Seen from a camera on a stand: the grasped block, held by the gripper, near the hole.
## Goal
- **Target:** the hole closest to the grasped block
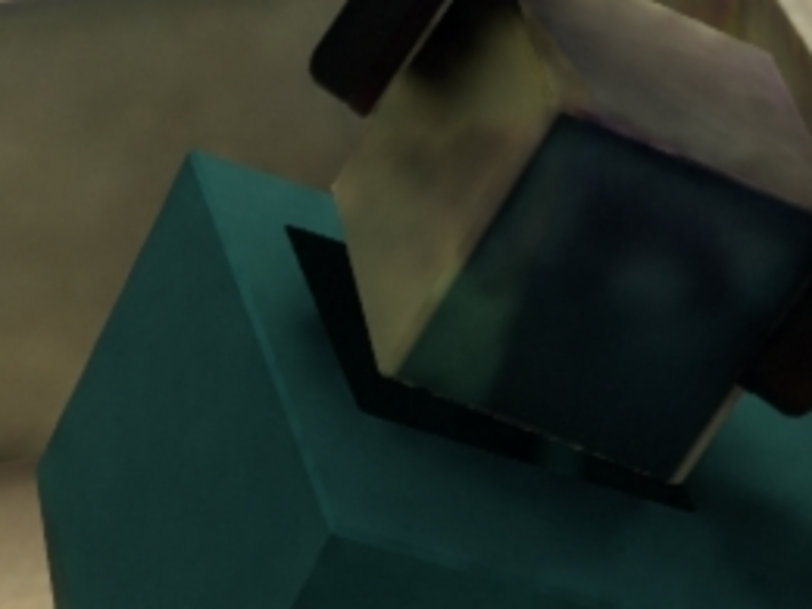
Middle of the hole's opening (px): (486, 366)
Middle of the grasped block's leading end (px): (500, 336)
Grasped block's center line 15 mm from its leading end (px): (590, 196)
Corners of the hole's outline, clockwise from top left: (282, 222), (598, 325), (699, 515), (359, 412)
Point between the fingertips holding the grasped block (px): (564, 223)
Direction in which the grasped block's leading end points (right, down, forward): [-0.50, 0.76, 0.42]
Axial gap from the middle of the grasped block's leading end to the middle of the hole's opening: 4.2 mm
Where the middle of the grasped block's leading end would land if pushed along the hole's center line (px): (478, 377)
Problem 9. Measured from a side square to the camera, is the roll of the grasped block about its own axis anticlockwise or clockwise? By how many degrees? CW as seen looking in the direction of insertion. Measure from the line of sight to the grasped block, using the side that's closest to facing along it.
26.1° anticlockwise
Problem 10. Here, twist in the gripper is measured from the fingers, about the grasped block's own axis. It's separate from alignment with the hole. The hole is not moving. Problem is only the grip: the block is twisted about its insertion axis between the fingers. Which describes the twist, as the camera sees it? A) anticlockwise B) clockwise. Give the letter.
A
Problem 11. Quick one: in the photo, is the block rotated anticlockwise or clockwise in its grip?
It's rotated anticlockwise in its grip.
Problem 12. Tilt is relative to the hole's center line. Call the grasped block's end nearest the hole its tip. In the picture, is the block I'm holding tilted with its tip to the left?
Yes
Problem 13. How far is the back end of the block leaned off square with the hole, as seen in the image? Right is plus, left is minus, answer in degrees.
4.2°
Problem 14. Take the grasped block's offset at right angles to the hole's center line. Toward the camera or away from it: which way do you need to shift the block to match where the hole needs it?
Away
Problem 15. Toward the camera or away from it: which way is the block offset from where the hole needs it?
Toward
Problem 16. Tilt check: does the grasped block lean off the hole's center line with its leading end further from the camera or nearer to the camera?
Further
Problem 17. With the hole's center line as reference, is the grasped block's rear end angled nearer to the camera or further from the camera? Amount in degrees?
3.1° nearer
